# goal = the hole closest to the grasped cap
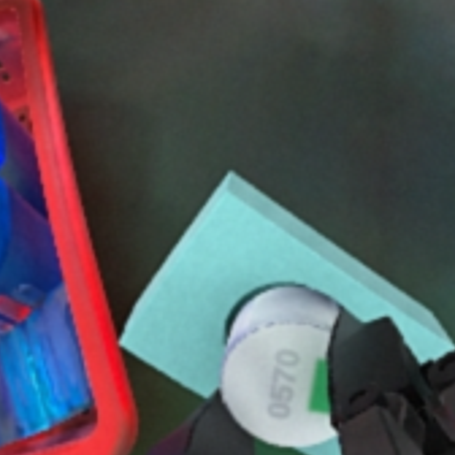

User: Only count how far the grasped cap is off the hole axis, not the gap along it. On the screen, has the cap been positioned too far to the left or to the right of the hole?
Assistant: It has been positioned too far to the right.

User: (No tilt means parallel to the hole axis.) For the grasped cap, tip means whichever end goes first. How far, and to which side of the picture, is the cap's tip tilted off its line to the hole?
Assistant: 6° to the right

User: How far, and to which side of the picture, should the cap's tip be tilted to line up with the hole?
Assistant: 6° to the left

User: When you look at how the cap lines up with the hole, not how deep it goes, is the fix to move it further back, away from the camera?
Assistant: Yes

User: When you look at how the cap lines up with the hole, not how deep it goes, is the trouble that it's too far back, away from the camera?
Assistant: No

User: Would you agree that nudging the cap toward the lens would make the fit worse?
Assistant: Yes
